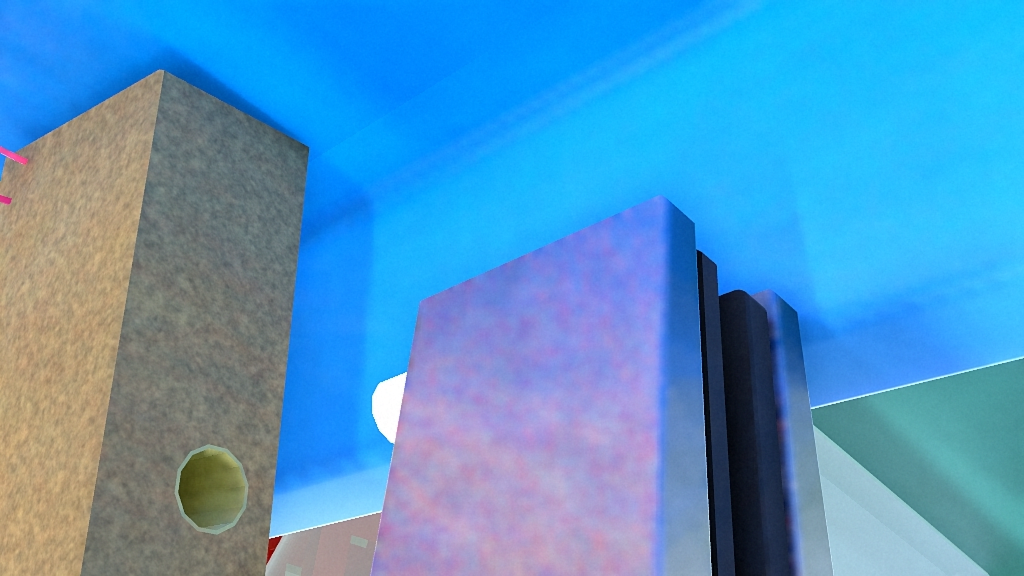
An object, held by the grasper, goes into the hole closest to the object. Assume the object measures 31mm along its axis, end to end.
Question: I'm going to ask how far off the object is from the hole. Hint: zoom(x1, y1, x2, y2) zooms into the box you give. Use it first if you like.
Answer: zoom(110, 176, 510, 576)
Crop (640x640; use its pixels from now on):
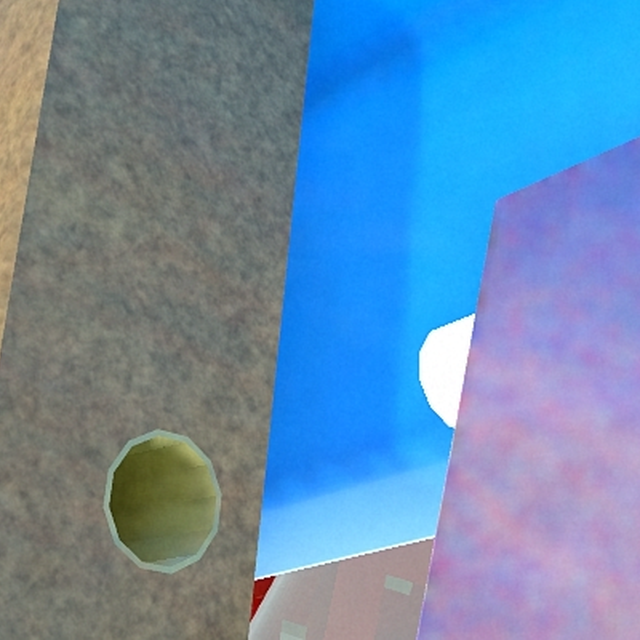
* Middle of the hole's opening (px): (164, 500)
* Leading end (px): (459, 377)
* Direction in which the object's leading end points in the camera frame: [-0.76, 0.32, 0.56]
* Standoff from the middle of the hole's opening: 23.3 mm
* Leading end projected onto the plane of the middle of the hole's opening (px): (202, 434)
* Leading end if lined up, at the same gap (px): (425, 452)

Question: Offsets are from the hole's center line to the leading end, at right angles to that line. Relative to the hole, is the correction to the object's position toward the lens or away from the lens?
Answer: Toward the lens

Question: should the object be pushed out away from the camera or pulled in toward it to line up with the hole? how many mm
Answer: pulled in toward the camera, 3.8 mm

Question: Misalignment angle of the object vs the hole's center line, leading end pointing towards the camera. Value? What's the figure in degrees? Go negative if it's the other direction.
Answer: 0
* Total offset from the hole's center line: 5.3 mm
